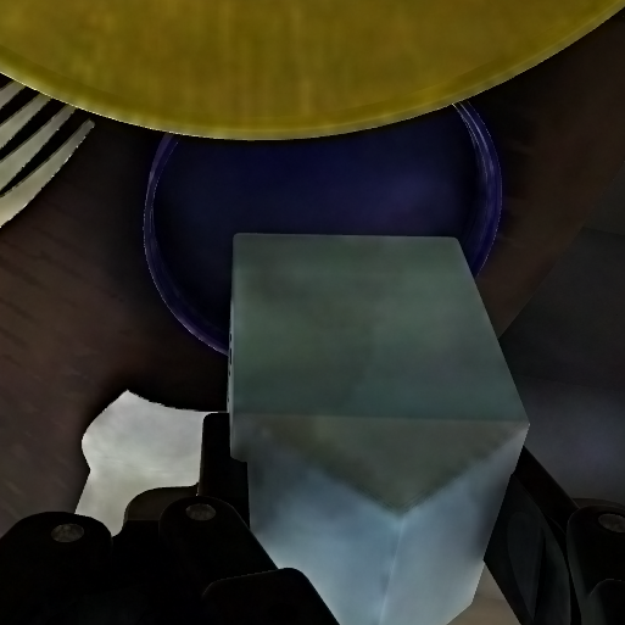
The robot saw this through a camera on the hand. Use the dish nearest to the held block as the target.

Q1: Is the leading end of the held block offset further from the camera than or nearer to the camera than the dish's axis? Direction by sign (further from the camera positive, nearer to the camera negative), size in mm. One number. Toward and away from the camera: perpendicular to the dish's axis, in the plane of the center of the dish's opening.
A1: 8

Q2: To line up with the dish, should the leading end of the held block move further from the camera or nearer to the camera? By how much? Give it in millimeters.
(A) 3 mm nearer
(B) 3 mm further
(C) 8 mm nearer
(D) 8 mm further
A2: C

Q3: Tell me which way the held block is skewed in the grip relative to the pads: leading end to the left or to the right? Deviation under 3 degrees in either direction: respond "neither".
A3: neither

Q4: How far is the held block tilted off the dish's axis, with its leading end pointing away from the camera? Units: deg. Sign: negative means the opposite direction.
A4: -2

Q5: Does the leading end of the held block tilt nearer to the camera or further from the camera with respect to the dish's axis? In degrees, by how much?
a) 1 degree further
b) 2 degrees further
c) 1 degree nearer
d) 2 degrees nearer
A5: d

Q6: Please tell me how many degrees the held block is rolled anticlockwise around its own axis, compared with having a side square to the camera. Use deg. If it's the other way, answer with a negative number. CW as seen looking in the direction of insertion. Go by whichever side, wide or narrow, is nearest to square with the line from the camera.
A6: -11

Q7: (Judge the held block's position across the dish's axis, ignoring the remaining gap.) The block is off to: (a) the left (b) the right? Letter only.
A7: a

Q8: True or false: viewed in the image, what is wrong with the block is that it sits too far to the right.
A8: False
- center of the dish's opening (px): (322, 229)
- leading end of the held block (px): (333, 324)
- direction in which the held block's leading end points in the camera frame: [0.04, -0.58, 0.81]
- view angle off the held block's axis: 39 degrees
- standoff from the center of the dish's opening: 29 mm
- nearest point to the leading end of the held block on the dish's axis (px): (343, 290)
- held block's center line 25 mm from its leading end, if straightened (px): (354, 394)
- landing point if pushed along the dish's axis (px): (314, 260)
